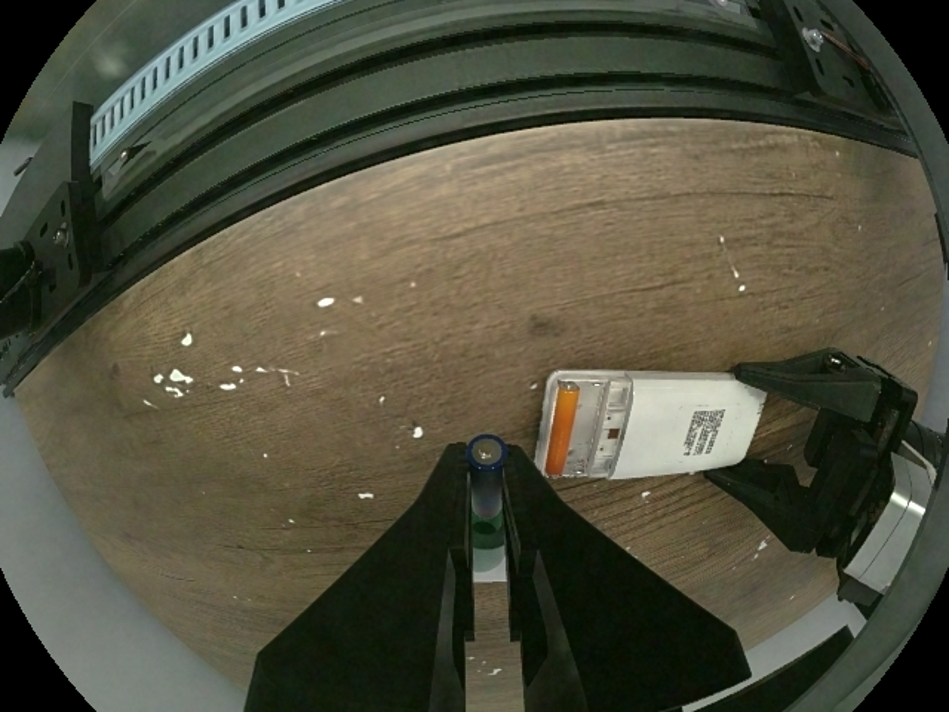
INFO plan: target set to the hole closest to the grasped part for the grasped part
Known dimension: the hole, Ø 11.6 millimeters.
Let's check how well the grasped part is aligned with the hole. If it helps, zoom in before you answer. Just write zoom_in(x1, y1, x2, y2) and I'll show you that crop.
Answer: zoom_in(430, 440, 580, 590)
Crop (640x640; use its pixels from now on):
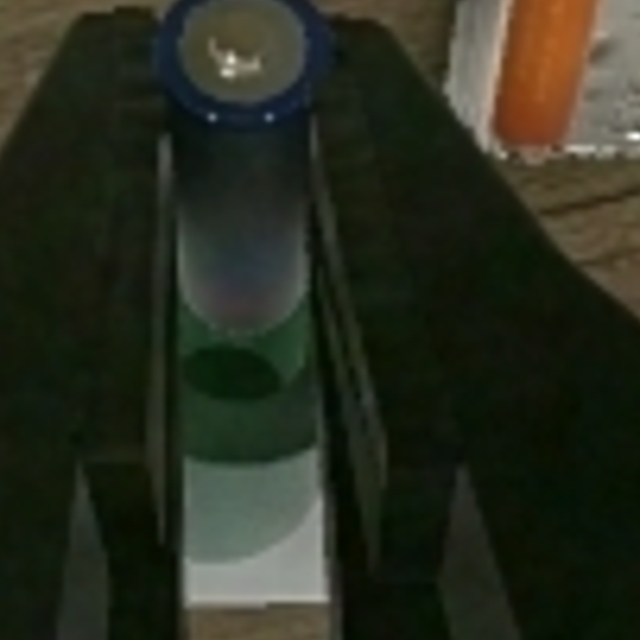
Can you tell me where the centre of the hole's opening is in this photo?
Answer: [237, 338]
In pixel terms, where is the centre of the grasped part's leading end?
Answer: [243, 278]
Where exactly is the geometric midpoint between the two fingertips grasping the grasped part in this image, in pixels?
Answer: [243, 103]
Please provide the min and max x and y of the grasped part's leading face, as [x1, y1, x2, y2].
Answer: [181, 220, 306, 337]
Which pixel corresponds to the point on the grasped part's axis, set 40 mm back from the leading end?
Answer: [243, 71]
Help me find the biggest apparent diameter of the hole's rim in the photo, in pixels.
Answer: 139 px
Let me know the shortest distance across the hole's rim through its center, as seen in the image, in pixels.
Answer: 125 px
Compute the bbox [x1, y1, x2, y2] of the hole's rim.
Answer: [167, 276, 306, 402]
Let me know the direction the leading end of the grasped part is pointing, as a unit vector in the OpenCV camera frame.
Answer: [0.03, 0.67, 0.75]
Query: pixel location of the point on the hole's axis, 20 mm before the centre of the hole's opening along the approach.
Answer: [256, 242]
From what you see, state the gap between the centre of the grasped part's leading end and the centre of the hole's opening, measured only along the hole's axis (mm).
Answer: 5 mm
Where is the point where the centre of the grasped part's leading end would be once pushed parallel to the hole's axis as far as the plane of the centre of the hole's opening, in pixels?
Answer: [239, 302]
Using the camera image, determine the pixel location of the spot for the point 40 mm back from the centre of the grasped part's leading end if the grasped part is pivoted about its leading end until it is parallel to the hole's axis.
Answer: [291, 17]
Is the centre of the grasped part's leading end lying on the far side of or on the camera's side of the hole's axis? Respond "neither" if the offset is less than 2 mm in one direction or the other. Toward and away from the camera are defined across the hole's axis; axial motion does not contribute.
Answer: Far side
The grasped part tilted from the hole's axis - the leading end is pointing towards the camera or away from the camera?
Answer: Away
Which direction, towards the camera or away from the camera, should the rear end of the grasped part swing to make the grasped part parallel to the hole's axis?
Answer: Away
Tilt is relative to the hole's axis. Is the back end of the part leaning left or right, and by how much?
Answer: Left, 3°
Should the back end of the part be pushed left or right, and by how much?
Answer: Right, 3°
